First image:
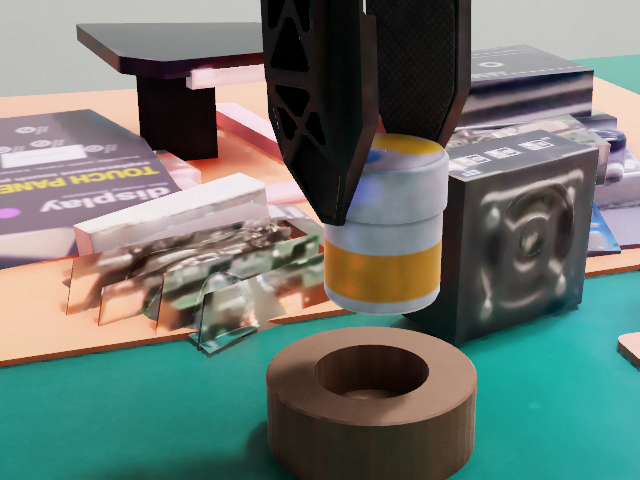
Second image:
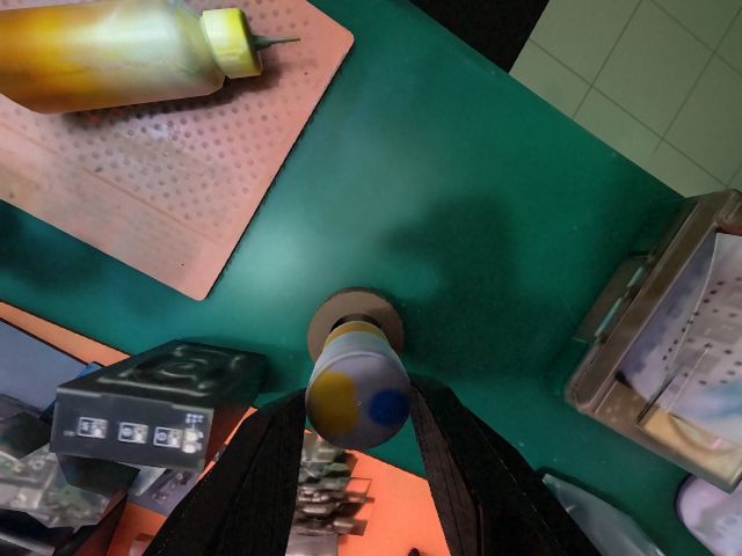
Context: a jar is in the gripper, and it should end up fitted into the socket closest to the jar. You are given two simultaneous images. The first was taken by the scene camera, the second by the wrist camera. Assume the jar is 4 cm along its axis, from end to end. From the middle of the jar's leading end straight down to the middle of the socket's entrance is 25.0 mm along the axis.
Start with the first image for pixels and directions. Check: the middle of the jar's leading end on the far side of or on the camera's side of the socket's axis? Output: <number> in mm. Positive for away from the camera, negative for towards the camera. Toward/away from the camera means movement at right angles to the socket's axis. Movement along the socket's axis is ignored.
-2.4
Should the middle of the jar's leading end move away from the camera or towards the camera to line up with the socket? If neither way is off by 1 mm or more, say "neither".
away
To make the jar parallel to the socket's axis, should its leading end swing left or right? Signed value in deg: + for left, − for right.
-1
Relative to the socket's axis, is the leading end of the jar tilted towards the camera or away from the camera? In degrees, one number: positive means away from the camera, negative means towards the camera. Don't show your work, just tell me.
1
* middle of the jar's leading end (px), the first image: (381,291)
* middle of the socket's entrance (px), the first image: (371,370)
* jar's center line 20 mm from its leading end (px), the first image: (383,221)
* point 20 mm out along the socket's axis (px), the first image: (371,304)
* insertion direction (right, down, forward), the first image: [0.01, 0.93, 0.36]
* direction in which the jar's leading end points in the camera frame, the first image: [0.00, 0.93, 0.37]
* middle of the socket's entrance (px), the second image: (356,339)
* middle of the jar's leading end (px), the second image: (356,351)
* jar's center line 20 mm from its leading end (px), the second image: (357,372)
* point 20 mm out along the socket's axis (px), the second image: (356,354)
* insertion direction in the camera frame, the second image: [-0.07, -0.09, 0.99]
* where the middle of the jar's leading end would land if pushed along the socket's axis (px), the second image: (356,333)
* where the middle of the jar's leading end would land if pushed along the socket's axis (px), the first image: (381,374)
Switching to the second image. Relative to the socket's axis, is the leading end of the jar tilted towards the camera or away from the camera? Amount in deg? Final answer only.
1° away
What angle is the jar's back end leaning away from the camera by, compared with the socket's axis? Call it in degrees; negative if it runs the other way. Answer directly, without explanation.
-1
